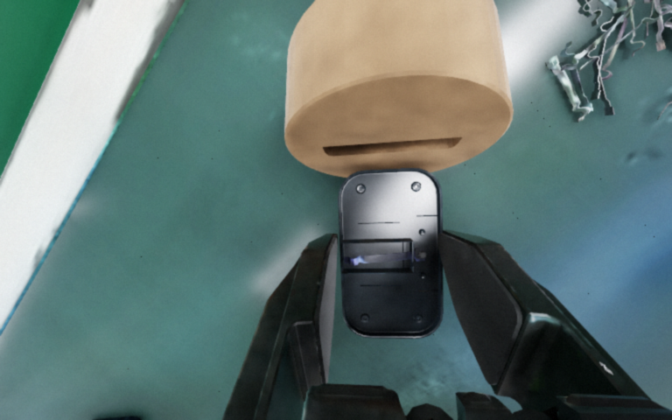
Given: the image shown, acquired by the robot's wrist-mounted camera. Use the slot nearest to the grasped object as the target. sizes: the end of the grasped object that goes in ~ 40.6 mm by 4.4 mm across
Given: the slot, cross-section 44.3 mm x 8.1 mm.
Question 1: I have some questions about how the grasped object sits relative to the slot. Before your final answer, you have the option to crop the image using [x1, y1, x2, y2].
[160, 30, 550, 420]
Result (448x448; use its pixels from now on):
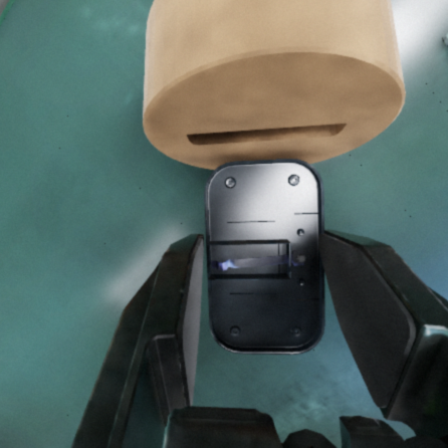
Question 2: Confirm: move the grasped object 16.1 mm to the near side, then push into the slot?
Not yet. Tilt the grasped object's tail end 16.0 deg to the near side, pivoting on its leading end. Turn it 3.0 deg counterclockwise, as seen from its tail end. Then make that move, and guide it straight in.
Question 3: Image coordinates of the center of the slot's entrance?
(262, 135)
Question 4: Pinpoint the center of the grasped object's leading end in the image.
(261, 160)
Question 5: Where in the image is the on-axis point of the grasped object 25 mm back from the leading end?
(263, 231)
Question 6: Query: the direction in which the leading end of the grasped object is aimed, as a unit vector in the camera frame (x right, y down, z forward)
[-0.04, -1.00, -0.08]
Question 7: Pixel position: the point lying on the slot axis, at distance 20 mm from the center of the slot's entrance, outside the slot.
(266, 201)
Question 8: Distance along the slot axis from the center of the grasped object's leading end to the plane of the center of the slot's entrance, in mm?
1.8 mm
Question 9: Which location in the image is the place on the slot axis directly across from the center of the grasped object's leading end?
(263, 141)
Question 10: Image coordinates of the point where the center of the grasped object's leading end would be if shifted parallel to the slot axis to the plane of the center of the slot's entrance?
(261, 155)
